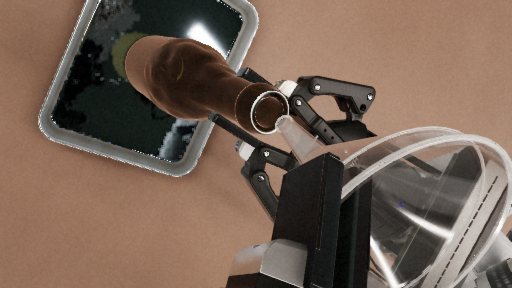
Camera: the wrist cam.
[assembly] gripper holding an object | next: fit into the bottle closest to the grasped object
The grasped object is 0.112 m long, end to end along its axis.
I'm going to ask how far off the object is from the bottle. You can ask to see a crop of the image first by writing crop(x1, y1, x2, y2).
crop(220, 30, 340, 150)
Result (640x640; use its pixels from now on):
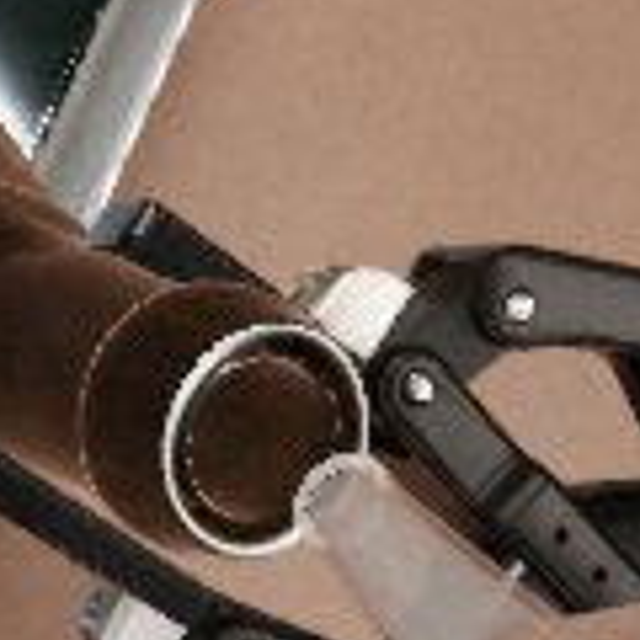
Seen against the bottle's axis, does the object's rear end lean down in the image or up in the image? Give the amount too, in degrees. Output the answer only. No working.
down, 14 degrees
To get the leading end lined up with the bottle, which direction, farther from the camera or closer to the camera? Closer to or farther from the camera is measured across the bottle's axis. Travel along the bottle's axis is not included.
closer
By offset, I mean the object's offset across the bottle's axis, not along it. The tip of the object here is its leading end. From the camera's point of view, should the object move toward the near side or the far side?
Toward the near side.
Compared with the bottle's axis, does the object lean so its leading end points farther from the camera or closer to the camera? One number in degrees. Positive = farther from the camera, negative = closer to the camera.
3
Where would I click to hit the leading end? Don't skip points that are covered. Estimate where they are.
(339, 499)
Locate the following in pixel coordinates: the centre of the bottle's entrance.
(267, 442)
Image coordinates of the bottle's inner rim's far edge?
(332, 470)
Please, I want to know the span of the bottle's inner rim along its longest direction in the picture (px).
175 px
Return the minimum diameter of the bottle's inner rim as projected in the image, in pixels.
144 px
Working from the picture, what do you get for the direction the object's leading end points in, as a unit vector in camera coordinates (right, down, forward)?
[-0.34, -0.48, 0.81]
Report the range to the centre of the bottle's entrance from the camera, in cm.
21.3 cm
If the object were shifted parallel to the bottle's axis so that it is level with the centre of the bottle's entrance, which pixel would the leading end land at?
(327, 494)
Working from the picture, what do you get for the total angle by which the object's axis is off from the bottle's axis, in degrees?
14 degrees
